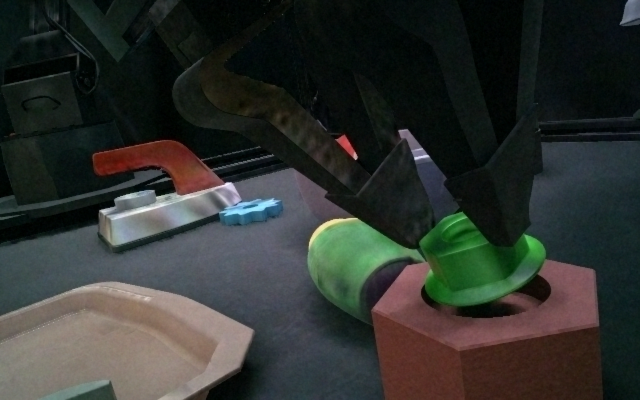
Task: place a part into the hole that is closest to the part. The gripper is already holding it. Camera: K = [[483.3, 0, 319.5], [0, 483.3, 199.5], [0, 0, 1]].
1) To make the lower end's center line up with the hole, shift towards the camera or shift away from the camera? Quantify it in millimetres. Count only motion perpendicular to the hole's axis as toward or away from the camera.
Away, 0.2 mm

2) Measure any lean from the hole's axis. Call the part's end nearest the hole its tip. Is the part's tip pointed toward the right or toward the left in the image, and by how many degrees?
Toward the right, 16°

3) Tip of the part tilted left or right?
Right

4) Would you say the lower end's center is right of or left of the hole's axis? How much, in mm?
Right, 0.5 mm

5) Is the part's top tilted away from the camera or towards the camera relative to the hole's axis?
Towards

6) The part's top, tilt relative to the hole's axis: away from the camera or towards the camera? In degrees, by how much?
Towards, 8°

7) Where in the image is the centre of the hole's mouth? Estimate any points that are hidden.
(483, 288)

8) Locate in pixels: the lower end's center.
(482, 269)

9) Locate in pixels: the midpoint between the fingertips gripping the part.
(465, 236)

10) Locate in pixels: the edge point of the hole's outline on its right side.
(550, 285)

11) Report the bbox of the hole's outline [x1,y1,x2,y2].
[420, 265, 551, 317]

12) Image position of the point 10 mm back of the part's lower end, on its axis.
(469, 238)

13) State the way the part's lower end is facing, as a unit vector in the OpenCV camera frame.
[0.45, 0.86, 0.25]

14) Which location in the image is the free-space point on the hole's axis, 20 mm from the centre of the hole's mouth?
(475, 219)

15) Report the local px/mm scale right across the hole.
3.8

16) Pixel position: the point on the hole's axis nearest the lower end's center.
(481, 268)

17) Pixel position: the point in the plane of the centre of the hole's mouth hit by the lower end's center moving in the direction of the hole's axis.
(484, 288)
